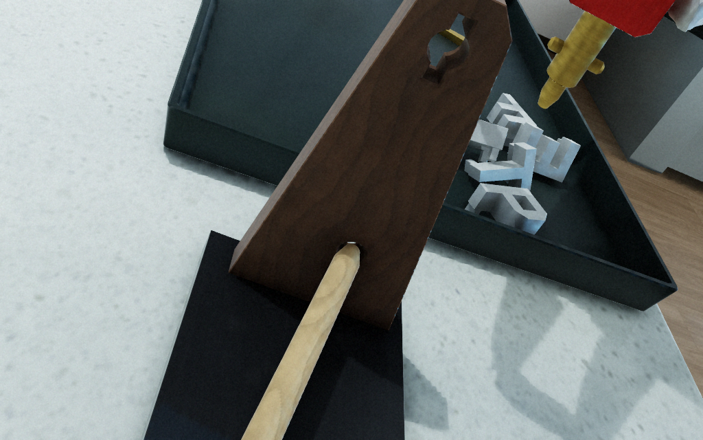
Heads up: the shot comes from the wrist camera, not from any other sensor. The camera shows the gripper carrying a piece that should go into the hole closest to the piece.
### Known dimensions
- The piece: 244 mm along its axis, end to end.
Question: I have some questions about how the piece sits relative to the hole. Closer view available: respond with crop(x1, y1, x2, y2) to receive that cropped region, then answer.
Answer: crop(280, 220, 400, 340)
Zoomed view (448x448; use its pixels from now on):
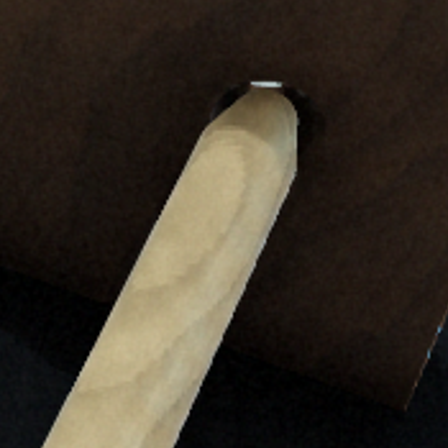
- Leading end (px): [267, 114]
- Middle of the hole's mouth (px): [263, 128]
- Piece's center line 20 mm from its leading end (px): [195, 264]
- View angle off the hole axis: 39.3°
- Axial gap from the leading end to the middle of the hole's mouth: 2 mm
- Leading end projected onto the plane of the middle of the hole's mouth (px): [268, 99]

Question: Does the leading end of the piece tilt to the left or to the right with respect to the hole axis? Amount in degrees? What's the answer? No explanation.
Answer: 13.2° right

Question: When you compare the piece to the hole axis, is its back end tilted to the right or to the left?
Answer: Left

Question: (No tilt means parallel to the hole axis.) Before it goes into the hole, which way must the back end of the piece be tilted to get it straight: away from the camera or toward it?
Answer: The back end must be tilted 3.1° away from the camera.

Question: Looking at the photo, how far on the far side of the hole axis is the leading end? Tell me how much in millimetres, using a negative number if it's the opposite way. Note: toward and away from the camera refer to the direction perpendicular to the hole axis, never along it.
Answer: -3

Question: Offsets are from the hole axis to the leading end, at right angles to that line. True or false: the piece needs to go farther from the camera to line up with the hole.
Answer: True
